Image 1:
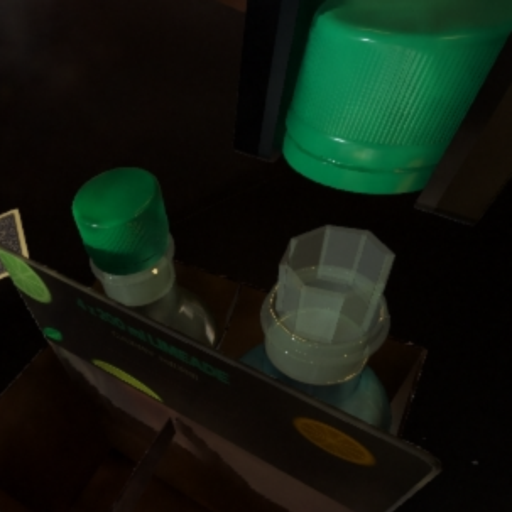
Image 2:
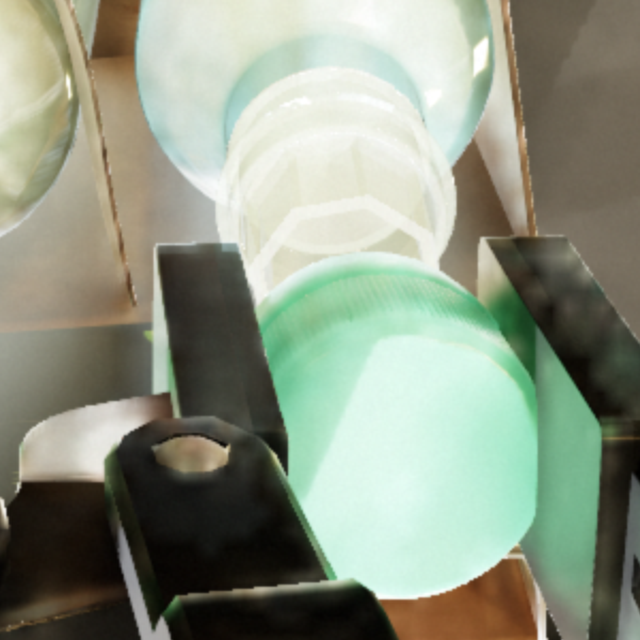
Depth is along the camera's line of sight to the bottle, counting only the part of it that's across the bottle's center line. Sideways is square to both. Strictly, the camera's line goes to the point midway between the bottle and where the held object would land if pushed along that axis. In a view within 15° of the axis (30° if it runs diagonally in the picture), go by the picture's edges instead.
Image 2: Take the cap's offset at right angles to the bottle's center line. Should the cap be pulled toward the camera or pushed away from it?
pushed
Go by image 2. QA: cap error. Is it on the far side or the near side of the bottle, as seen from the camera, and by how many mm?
Near side, 1.9 mm
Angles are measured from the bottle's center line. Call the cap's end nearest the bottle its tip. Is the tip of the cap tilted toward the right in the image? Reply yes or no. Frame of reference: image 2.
no
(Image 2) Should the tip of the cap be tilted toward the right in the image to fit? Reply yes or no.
yes
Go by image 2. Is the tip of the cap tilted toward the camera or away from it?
away
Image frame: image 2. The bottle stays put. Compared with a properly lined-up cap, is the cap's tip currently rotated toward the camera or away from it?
The tip is rotated 9° away from the camera.
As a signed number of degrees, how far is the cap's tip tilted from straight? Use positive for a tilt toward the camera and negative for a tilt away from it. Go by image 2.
-9°
